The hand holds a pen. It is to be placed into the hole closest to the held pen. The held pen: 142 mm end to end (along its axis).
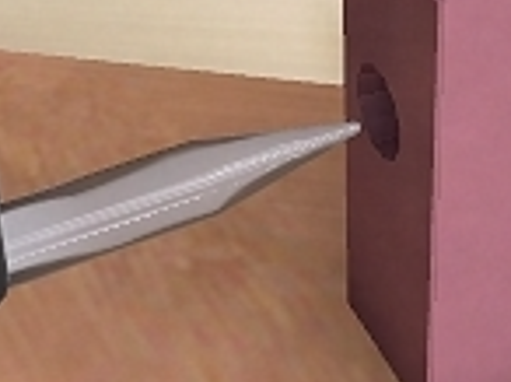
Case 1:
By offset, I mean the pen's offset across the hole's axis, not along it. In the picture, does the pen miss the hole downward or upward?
It misses downward in the picture.
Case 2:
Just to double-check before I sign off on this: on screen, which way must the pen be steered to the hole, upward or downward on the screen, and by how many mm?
Upward, 1 mm
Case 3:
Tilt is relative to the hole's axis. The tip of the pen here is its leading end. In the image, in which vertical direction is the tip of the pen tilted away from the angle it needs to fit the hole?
Up
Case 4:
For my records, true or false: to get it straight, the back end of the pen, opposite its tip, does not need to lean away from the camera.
True
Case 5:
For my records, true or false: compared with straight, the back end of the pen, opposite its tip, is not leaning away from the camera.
False
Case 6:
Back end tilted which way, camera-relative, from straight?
Away from the camera.
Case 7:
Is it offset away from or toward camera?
Toward
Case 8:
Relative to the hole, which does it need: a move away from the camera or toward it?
away
